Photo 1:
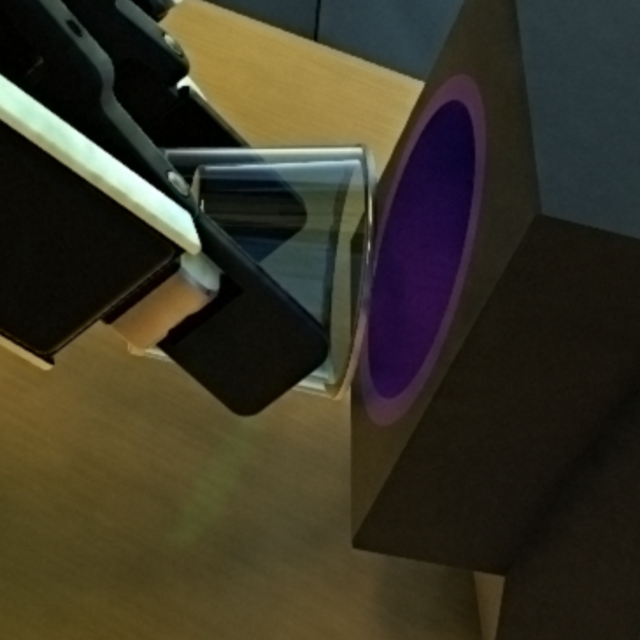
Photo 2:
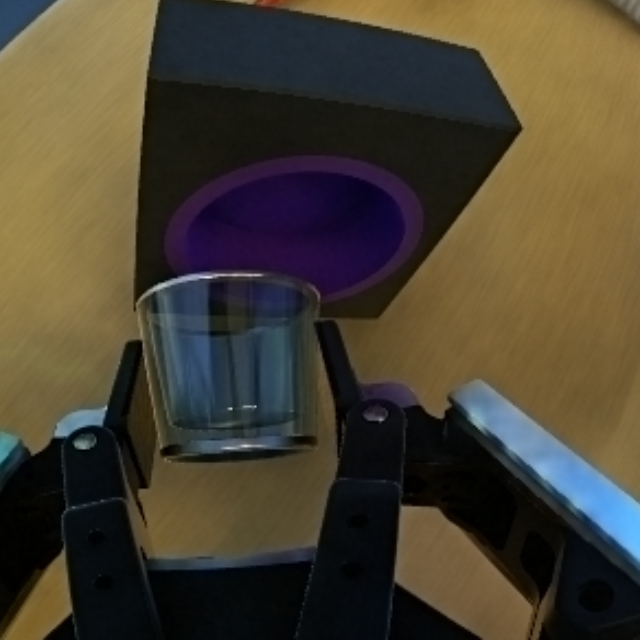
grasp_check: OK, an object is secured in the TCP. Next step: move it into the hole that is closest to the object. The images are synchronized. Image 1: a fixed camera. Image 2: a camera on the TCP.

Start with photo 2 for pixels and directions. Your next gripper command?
Swing the object's tail end 8° toward the camera, pivoting on its leading end. Move the object 18.8 mm right and 18.1 mm toward the camera. Then guide it straight in.
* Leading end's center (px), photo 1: (351, 271)
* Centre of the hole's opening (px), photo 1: (418, 247)
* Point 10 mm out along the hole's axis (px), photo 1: (365, 235)
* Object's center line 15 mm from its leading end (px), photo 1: (274, 263)
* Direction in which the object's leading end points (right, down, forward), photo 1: [0.97, 0.11, 0.23]
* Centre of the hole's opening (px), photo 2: (296, 247)
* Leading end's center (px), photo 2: (228, 306)
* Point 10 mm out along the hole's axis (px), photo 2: (301, 281)
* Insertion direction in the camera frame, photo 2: [-0.11, -0.79, 0.60]
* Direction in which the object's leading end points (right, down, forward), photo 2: [-0.11, -0.87, 0.48]
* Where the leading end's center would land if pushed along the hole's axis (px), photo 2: (227, 290)
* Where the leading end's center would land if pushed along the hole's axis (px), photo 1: (375, 276)
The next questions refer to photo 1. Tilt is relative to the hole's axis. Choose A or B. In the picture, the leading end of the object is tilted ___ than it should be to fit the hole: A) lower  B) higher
B
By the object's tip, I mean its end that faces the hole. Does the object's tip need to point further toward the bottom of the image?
Yes
